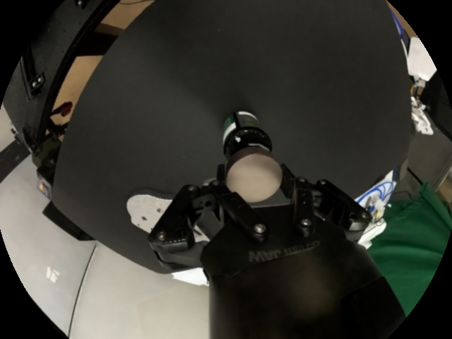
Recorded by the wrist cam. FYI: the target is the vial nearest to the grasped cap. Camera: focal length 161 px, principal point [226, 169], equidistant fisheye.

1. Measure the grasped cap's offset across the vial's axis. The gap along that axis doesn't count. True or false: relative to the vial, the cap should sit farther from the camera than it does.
True
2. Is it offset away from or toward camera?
Toward
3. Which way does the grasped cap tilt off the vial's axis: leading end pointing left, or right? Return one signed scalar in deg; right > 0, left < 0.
-1
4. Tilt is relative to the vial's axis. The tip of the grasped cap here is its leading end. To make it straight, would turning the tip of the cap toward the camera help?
Yes
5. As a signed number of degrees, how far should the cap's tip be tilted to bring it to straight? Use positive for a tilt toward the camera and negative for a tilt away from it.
+5°
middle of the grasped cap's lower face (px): [252, 171]
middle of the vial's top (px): [252, 162]
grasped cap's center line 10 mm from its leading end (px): [253, 176]
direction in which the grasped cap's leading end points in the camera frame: [-0.03, -0.50, 0.86]
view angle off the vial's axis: 34°
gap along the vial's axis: 20 mm
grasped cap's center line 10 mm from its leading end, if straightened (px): [253, 177]
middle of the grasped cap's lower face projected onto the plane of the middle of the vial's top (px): [249, 160]
